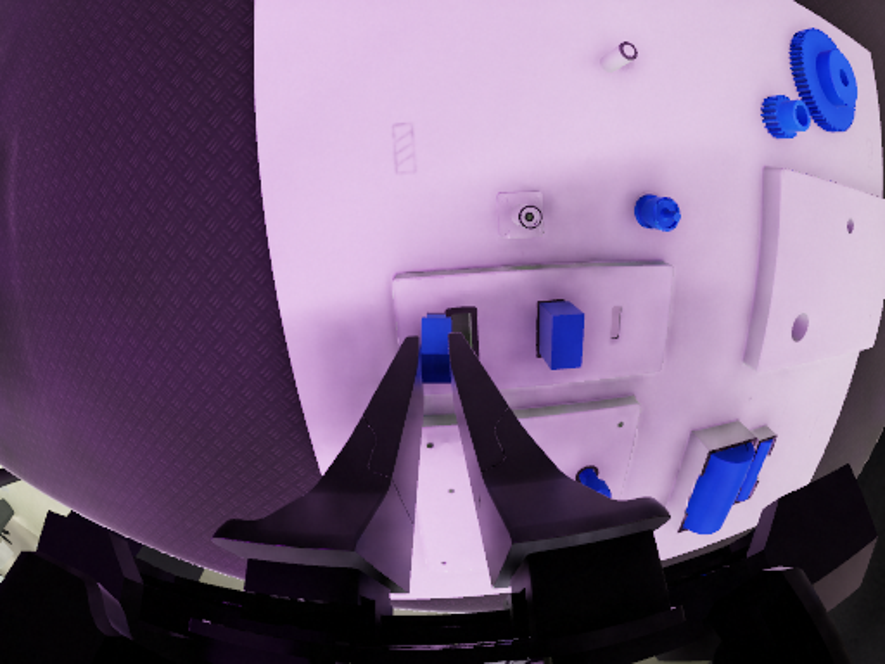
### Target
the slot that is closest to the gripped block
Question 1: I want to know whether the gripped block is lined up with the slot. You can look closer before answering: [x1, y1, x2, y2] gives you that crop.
[340, 250, 520, 430]
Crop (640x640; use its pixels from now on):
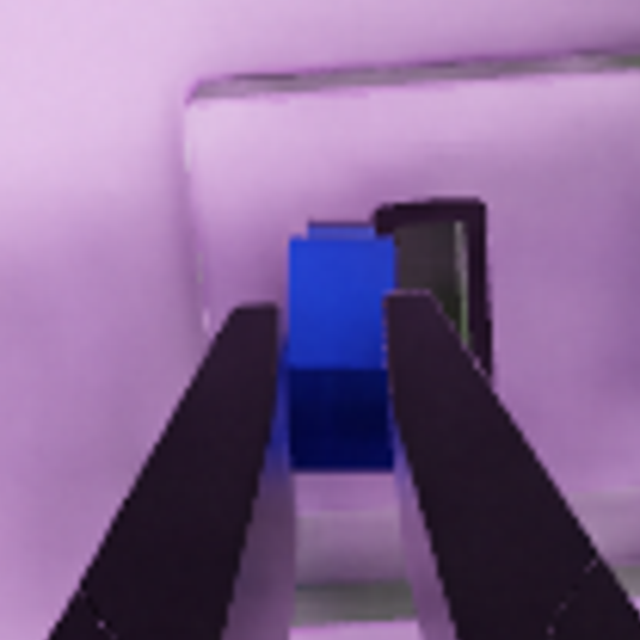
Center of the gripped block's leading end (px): (339, 307)
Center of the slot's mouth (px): (434, 308)
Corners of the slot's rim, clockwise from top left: (394, 225), (464, 220), (472, 387), (405, 392)
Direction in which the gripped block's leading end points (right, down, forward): [-0.02, -0.35, 0.94]
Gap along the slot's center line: 11.5 mm
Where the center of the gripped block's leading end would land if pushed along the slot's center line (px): (338, 269)
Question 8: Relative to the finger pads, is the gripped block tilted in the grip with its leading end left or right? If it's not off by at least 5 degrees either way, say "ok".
ok
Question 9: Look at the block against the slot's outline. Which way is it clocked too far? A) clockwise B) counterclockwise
A
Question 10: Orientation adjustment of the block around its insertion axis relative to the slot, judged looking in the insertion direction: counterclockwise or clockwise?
counterclockwise
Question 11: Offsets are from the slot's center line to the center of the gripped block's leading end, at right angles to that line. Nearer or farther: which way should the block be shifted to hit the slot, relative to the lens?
Farther
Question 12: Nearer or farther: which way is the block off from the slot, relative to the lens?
Nearer
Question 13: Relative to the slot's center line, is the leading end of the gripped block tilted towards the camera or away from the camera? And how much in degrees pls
Towards, 0.1 degrees
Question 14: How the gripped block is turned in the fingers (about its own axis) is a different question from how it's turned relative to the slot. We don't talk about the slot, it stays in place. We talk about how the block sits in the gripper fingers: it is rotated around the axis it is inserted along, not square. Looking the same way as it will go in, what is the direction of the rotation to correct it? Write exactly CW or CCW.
CCW
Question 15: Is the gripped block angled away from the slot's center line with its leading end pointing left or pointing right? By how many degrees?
0.0 degrees
